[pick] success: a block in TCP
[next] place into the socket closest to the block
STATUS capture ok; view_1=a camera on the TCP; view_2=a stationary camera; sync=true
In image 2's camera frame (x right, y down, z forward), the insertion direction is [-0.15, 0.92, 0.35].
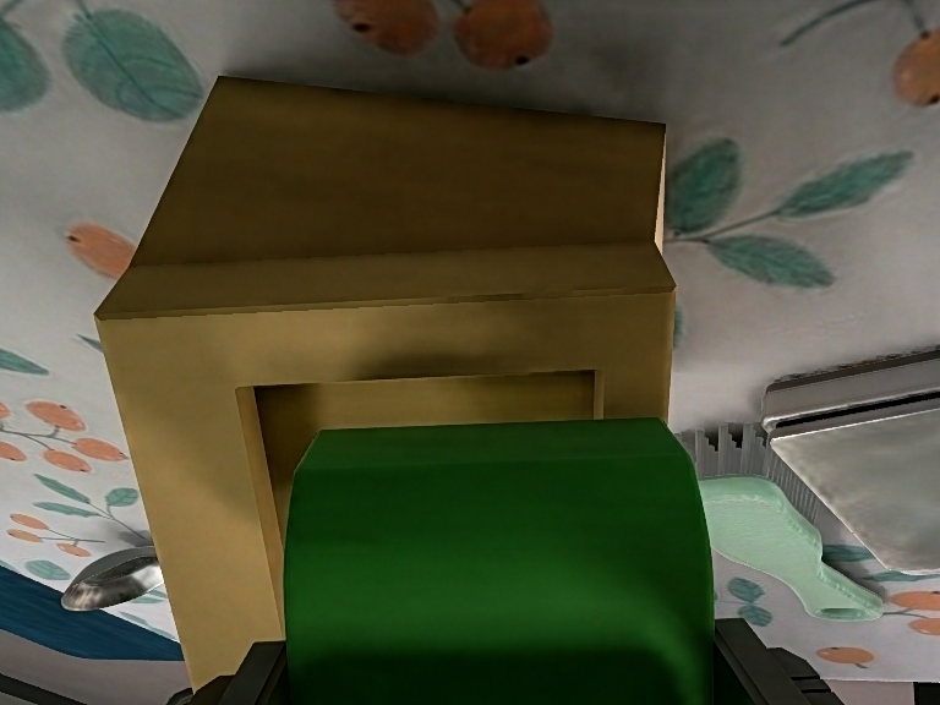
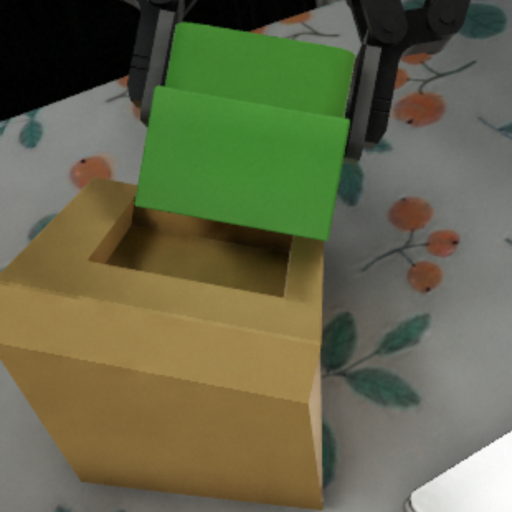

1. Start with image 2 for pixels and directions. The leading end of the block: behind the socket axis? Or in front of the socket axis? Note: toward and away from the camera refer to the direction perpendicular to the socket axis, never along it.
in front
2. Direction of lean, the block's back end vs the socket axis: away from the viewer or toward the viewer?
away
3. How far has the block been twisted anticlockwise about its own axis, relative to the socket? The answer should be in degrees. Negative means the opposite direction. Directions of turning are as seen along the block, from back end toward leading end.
-0.6
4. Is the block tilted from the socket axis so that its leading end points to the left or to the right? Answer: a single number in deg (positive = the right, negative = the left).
-1.4
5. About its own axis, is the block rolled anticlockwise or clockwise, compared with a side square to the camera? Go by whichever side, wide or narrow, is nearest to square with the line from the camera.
clockwise
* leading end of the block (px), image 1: (495, 586)
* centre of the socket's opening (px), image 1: (431, 525)
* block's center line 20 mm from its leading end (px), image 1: (498, 637)
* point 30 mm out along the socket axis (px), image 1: (427, 640)
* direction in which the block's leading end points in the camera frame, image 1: [0.00, -0.18, 0.98]
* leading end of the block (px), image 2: (237, 220)
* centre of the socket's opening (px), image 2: (201, 241)
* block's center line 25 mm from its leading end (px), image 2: (249, 150)
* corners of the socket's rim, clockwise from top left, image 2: (134, 196), (294, 226), (285, 298), (86, 260)
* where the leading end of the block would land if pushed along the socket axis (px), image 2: (231, 252)
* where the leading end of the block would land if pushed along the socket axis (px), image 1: (492, 541)
